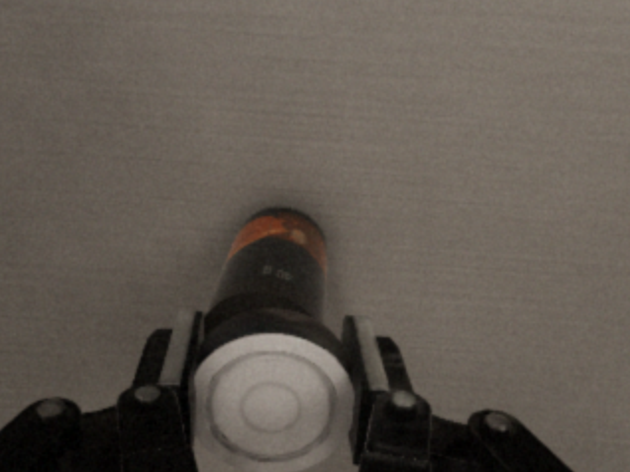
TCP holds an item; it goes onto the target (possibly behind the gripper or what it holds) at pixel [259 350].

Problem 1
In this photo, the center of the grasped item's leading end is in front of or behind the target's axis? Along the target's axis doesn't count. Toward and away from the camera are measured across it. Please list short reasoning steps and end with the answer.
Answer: Leading end at (271, 378), target at (259, 350)
Gap along the axis ≈ 36.6 mm
Pushed straight on, it lands at (282, 313)
Its miss has a component of 40.4 px toward the viewer
Scale that way ≈ 2.85 px/mm
Offset = 40.4 / 2.85 = 14.2 mm
=> In front
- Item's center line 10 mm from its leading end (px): (271, 401)
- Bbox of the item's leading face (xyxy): [192, 308, 350, 441]
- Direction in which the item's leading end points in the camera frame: [0.00, -0.43, 0.90]
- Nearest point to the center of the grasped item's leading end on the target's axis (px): (244, 420)
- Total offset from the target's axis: 15.0 mm
